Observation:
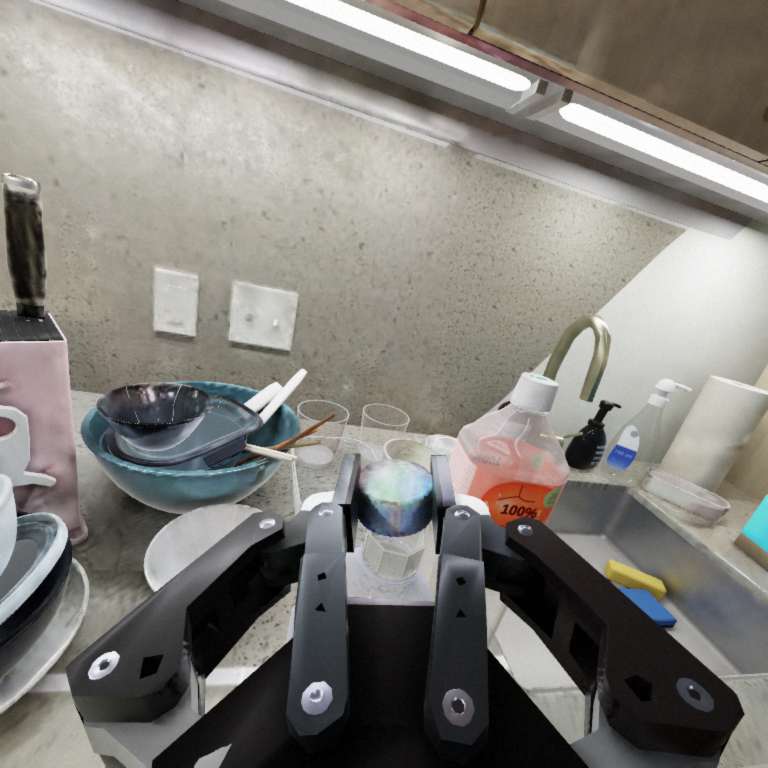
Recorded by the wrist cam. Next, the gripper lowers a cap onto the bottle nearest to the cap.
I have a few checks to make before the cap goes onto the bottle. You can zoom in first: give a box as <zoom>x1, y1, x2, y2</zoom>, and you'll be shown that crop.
<zoom>310, 450, 450, 590</zoom>
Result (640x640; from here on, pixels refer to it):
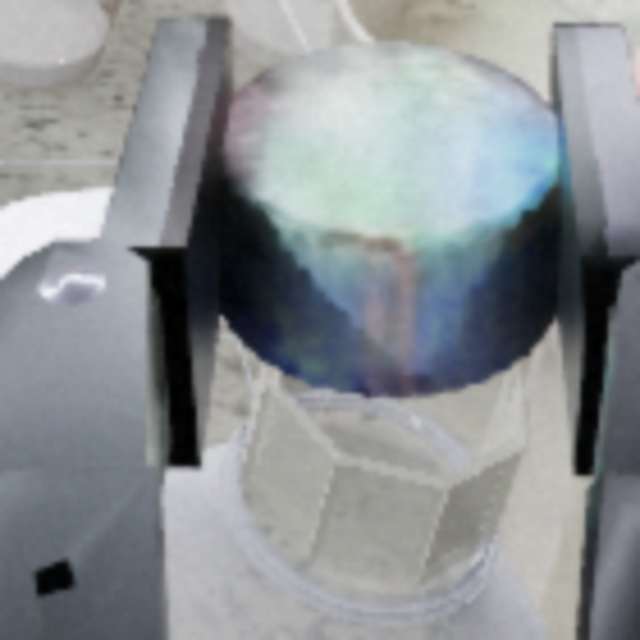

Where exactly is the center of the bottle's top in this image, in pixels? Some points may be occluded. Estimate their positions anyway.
(397, 376)

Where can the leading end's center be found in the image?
(387, 274)

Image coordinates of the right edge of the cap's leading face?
(563, 301)

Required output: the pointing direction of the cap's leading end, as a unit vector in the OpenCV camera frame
[-0.01, 0.95, 0.32]

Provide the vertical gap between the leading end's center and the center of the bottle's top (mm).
15.4 mm

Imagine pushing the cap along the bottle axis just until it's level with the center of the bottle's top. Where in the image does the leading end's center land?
(350, 399)

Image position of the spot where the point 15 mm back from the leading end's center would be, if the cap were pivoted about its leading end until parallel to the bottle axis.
(425, 144)

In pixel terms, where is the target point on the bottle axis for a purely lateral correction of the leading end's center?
(434, 254)

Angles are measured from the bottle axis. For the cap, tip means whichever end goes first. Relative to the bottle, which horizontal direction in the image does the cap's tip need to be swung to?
Left

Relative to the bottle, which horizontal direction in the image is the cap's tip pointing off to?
Right

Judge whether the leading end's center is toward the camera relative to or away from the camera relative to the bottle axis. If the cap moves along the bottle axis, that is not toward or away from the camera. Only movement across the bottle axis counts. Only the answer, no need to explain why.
toward

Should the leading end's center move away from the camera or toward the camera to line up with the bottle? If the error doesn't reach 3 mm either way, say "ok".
away
